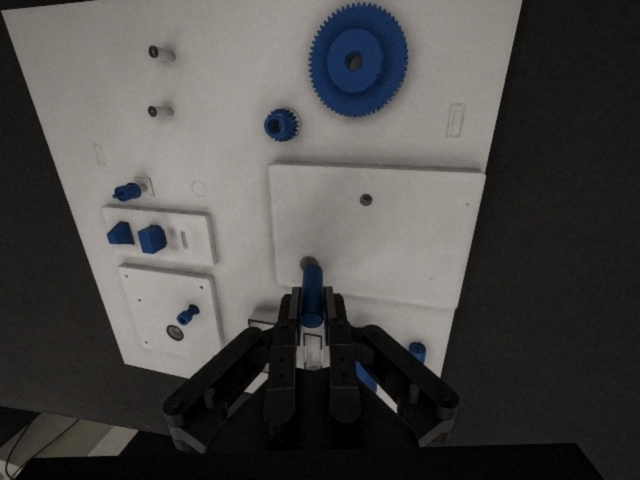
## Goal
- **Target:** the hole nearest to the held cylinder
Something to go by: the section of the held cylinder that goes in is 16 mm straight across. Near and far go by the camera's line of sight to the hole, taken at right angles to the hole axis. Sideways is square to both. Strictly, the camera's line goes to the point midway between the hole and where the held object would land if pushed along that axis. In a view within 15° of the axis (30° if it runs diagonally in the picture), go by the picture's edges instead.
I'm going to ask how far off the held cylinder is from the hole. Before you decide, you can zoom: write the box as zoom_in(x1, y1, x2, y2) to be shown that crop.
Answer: zoom_in(250, 230, 350, 330)
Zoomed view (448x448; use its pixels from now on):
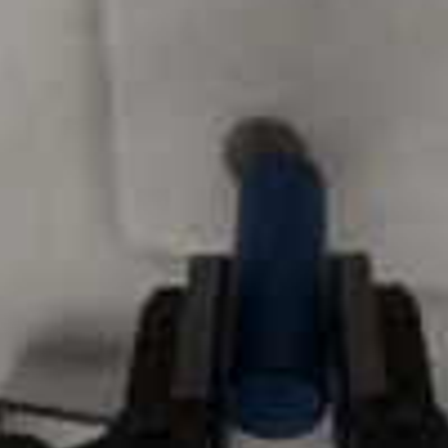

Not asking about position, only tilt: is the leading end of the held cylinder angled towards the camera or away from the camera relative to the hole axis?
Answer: Towards

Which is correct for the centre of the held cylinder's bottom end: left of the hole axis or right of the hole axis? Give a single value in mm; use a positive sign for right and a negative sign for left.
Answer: +5

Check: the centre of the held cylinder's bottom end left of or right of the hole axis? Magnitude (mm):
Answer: Right, 5 mm
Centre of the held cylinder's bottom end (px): [282, 187]
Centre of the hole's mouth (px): [266, 158]
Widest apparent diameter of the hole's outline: 90 px
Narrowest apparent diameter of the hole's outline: 76 px
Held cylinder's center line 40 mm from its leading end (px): [278, 357]
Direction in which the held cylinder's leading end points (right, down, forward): [0.00, -0.57, 0.82]
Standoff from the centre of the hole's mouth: 9 mm
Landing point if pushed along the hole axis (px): [295, 162]
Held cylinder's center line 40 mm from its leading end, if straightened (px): [212, 313]
